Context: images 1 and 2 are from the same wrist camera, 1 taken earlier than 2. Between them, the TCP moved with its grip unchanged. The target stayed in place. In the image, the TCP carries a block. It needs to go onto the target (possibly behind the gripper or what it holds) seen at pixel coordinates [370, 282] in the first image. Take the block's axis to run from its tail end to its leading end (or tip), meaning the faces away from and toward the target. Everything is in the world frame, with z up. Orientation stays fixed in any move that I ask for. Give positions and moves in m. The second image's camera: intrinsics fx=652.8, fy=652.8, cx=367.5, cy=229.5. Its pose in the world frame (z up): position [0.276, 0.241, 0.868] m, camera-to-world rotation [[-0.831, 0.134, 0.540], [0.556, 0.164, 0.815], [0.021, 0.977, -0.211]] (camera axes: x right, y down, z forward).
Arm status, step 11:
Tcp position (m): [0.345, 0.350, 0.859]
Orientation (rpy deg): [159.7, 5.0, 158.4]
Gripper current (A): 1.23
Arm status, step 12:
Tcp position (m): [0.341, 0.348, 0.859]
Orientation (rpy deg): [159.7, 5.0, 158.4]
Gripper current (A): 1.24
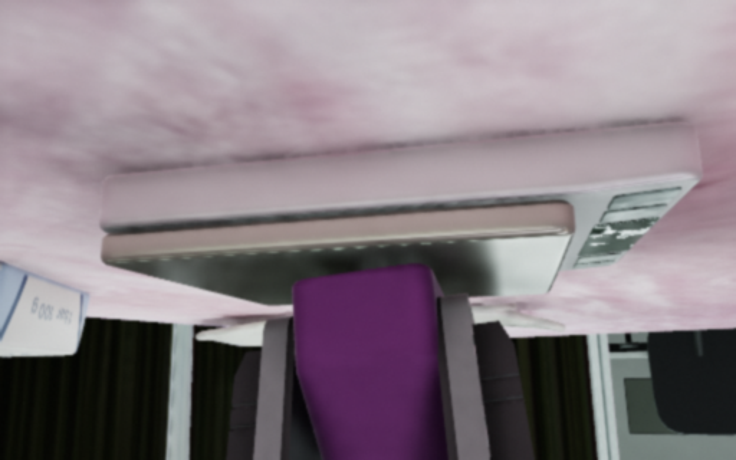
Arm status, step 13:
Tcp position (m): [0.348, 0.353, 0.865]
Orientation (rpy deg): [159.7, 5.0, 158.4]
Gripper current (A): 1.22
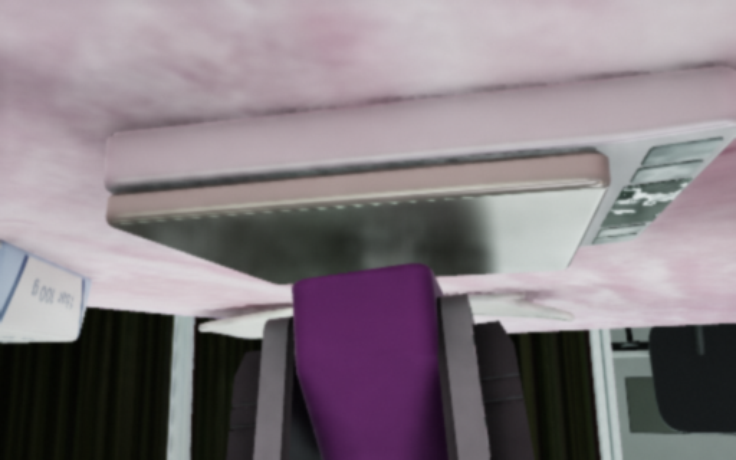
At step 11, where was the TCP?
[0.345, 0.350, 0.859]
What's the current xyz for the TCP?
[0.348, 0.353, 0.865]
